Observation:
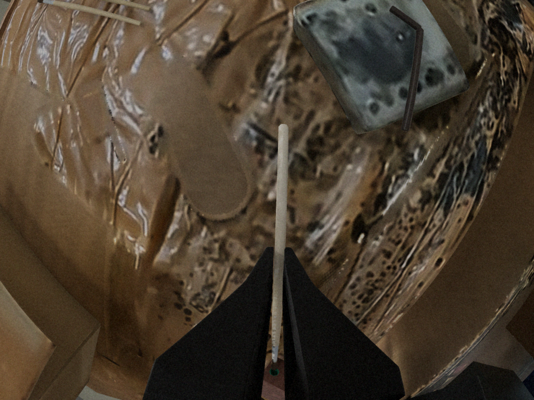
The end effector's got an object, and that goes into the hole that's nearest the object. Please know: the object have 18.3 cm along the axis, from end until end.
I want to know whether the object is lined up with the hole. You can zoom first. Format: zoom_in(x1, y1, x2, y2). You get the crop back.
zoom_in(230, 300, 330, 400)
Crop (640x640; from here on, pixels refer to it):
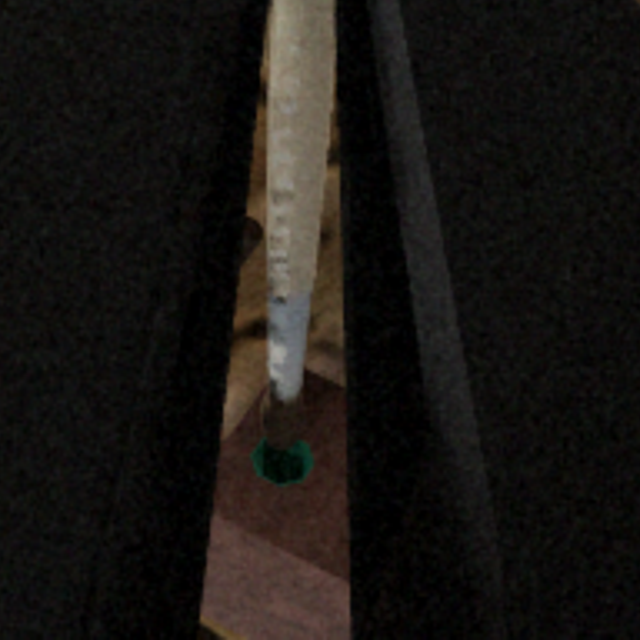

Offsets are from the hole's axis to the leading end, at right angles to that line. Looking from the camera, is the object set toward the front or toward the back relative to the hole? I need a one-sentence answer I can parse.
It is set toward the back.

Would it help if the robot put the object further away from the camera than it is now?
No

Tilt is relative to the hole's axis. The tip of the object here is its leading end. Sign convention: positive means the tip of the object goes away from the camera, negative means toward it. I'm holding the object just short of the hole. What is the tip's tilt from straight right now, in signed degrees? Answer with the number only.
2

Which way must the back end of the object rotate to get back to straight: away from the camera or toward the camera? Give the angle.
Away from the camera, 2°

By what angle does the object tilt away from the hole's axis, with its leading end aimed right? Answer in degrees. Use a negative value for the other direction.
1

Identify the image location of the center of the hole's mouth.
(282, 459)

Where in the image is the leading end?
(281, 436)

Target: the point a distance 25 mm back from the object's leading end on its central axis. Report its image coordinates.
(286, 357)

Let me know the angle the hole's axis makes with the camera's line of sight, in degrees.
24

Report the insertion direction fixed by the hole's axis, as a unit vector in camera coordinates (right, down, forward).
[-0.02, 0.90, 0.44]

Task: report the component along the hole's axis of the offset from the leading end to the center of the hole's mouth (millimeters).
1.5

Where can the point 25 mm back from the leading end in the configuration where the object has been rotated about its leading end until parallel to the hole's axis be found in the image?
(290, 351)

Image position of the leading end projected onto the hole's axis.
(283, 455)

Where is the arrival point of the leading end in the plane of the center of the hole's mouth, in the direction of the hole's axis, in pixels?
(281, 440)
